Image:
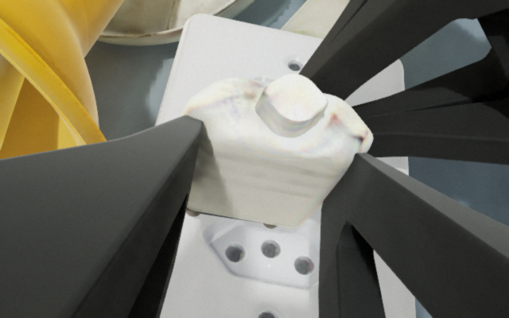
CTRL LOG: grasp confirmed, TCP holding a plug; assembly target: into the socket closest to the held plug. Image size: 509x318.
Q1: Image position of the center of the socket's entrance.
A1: [275, 246]
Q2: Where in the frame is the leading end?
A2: [231, 216]
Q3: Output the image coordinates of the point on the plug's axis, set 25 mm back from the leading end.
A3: [250, 180]
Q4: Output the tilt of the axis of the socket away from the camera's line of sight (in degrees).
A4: 25
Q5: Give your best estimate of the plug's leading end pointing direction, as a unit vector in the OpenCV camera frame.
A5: [-0.20, 0.40, 0.90]
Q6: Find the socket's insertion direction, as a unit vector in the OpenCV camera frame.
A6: [-0.16, 0.53, 0.83]
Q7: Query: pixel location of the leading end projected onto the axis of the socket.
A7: [278, 240]
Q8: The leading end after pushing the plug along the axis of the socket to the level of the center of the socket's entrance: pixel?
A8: [229, 223]
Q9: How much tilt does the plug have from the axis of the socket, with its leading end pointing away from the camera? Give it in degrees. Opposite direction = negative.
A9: 7
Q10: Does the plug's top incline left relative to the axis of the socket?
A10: no
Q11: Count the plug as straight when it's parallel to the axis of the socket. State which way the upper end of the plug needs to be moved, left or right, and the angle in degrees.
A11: Left, 5 degrees
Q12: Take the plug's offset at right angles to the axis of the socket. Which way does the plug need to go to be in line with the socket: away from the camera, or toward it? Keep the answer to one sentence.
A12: It needs to go toward the camera.
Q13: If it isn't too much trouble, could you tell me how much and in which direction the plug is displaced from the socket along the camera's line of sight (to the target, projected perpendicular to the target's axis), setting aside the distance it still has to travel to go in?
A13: 1.4 mm away from the camera
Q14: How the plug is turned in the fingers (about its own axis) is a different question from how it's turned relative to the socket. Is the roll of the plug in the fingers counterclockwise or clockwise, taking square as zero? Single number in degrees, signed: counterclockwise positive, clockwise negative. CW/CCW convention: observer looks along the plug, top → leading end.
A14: 3
